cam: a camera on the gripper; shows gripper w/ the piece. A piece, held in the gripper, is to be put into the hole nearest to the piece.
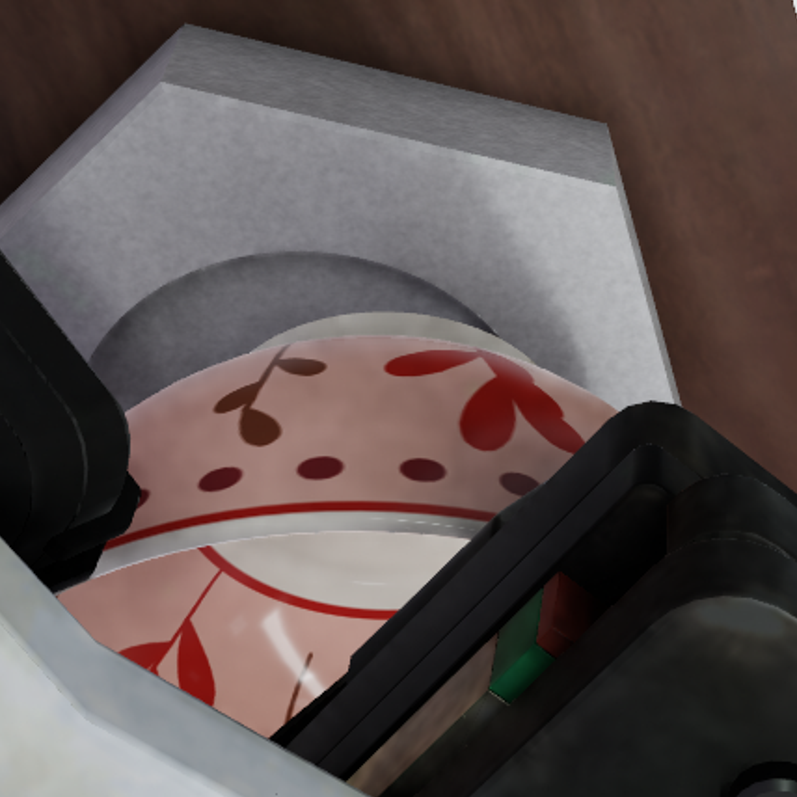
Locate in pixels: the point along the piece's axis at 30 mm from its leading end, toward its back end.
(380, 598)
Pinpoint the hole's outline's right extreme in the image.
(538, 470)
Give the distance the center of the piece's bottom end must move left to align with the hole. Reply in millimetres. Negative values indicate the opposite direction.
13
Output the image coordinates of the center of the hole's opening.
(308, 448)
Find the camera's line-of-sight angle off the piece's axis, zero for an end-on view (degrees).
51.6°
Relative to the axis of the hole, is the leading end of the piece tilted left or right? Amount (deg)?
left, 1.4°
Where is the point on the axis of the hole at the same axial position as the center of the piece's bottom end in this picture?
(299, 508)
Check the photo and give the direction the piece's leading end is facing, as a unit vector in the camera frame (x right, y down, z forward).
[-0.03, -0.64, 0.77]
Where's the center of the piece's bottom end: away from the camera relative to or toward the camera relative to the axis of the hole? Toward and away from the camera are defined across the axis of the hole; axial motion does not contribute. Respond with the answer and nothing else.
toward
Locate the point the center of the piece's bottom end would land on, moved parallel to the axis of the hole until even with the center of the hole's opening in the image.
(395, 373)
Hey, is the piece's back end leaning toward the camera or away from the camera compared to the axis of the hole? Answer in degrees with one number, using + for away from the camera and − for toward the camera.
12.9
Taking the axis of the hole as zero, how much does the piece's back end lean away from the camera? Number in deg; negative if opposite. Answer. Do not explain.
12.9
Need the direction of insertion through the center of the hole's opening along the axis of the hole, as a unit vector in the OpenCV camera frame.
[-0.04, -0.45, 0.89]
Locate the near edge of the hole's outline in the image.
(329, 253)
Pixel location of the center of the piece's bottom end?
(390, 431)
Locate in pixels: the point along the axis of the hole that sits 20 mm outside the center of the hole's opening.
(296, 529)
